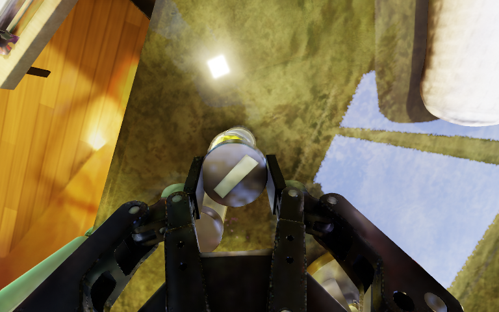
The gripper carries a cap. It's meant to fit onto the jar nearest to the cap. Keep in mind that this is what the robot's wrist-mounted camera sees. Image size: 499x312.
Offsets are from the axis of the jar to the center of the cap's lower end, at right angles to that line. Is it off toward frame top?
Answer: No
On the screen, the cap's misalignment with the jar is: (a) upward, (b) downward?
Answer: (b) downward
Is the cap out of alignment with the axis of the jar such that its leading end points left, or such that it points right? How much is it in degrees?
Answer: left, 2°
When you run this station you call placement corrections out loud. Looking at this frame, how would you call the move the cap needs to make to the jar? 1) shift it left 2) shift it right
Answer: 1
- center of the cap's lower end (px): (235,170)
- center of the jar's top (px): (229,156)
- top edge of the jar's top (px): (229,133)
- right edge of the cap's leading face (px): (267,170)
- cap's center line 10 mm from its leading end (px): (234,174)
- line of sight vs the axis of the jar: 12°
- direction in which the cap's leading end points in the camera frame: [-0.03, -0.20, 0.98]
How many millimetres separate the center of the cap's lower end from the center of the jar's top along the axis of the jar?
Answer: Can't tell exactly from nearly end-on: roughly 24 to 42 mm. A side view would help.
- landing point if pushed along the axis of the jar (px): (237,161)
